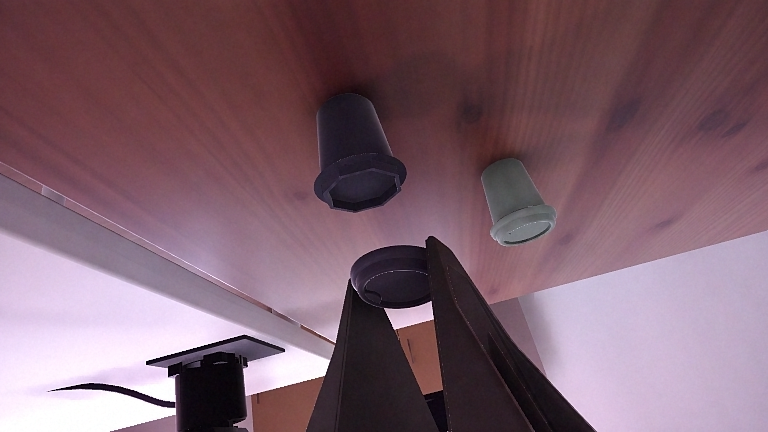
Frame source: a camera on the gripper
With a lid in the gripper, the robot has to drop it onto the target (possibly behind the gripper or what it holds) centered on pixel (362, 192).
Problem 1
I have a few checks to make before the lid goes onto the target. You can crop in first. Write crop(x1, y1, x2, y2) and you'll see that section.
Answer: crop(260, 120, 490, 350)
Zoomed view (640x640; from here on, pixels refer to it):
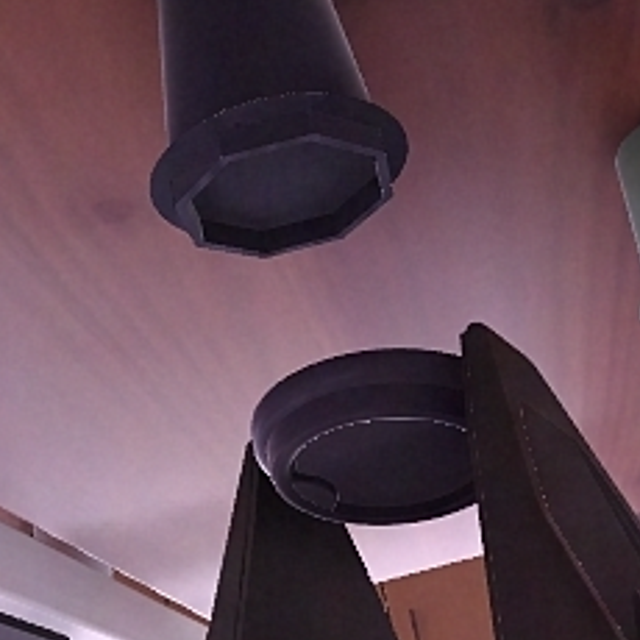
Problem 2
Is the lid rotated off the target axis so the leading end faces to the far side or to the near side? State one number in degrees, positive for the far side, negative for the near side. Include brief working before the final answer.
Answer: If it were straight, the lid would be seen about 71° from end-on
It's seen about 59° from end-on
Its tail end leans 71 - 59 = 12° to the near side, so its leading end points to the far side
So: 12
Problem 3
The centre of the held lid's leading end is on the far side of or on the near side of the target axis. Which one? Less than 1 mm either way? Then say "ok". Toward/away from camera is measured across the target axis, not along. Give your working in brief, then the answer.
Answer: Leading end at (387, 424), target at (286, 201)
Gap along the axis ≈ 29.5 mm
Pushed straight on, it lands at (340, 234)
Its miss has a component of 44.1 px to the far side
Scale that way ≈ 3.56 px/mm
Offset = 44.1 / 3.56 = 12.4 mm
So: far side
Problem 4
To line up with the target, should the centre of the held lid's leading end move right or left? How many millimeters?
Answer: left, 6.2 mm
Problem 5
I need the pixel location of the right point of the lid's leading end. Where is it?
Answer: (523, 410)
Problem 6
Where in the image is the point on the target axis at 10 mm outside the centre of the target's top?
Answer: (300, 266)
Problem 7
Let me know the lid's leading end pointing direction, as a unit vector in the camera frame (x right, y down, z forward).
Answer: [-0.04, -0.78, 0.62]
